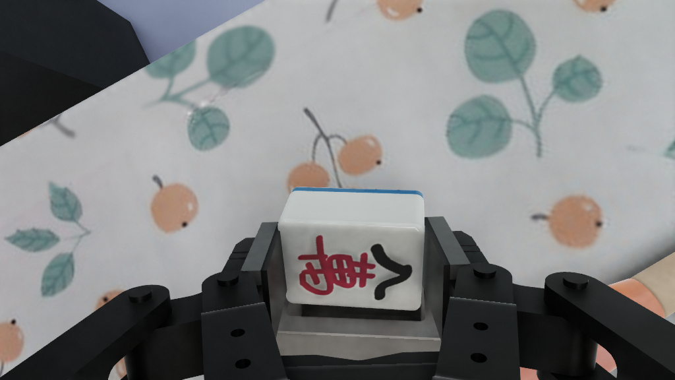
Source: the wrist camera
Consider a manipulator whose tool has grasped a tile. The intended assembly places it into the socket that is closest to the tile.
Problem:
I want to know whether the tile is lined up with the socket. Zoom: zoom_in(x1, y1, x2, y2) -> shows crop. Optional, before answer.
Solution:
zoom_in(140, 100, 420, 380)
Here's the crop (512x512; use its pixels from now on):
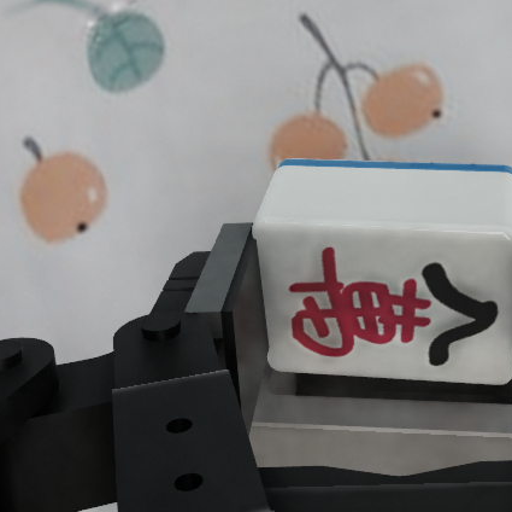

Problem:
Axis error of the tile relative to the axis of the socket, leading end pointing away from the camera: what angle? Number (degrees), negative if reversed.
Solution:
1.0

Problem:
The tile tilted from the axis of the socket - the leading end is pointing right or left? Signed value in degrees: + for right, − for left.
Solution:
-0.3

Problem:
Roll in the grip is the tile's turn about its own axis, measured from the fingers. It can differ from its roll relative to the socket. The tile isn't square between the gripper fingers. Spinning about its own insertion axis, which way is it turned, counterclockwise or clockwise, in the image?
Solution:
clockwise

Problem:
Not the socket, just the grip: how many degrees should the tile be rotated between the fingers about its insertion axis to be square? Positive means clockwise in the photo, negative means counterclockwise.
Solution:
-7.5°

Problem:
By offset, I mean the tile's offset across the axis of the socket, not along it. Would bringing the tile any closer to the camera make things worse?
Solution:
No

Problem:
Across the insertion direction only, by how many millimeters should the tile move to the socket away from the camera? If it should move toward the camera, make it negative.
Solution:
-2 mm

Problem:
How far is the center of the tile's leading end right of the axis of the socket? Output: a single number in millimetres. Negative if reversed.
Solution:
0

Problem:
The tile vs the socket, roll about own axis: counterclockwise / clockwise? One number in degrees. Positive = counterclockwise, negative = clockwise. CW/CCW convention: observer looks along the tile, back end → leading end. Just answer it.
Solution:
-1.5

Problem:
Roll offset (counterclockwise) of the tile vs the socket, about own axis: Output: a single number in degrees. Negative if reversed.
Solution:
-1.5
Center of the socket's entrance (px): (397, 355)
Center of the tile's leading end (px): (394, 341)
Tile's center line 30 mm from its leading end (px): (389, 202)
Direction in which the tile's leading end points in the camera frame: [0.04, 0.87, 0.49]
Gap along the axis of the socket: 2 mm
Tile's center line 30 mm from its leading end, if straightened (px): (388, 200)
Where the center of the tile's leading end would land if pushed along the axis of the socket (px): (394, 349)
